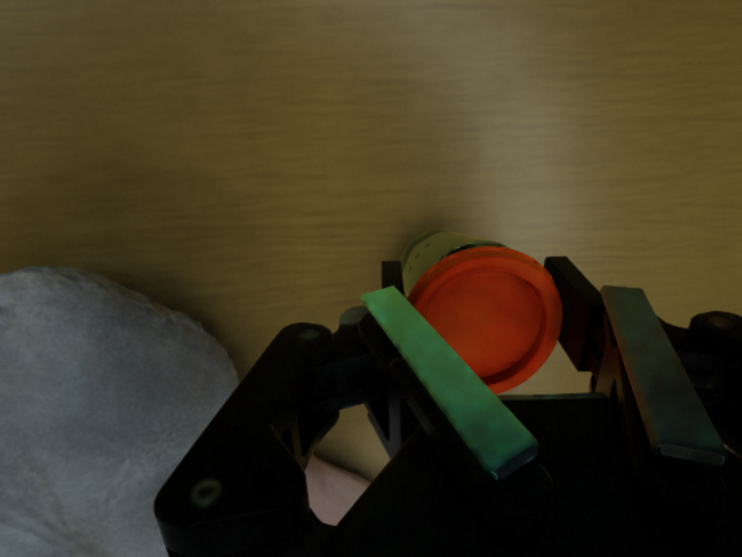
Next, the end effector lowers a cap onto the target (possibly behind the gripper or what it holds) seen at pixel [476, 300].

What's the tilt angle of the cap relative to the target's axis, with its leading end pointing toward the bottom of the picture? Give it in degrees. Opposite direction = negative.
-7
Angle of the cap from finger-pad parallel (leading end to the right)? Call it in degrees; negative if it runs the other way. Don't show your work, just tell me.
-1
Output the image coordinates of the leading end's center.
[480, 321]
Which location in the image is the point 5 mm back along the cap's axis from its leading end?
[483, 328]
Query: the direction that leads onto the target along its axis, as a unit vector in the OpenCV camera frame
[-0.11, -0.25, 0.96]
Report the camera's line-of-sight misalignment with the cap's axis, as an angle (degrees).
30
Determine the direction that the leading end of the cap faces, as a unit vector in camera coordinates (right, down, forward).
[-0.02, -0.37, 0.93]
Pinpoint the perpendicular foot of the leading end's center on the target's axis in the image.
[498, 320]
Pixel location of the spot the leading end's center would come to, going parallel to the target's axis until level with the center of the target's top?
[459, 300]
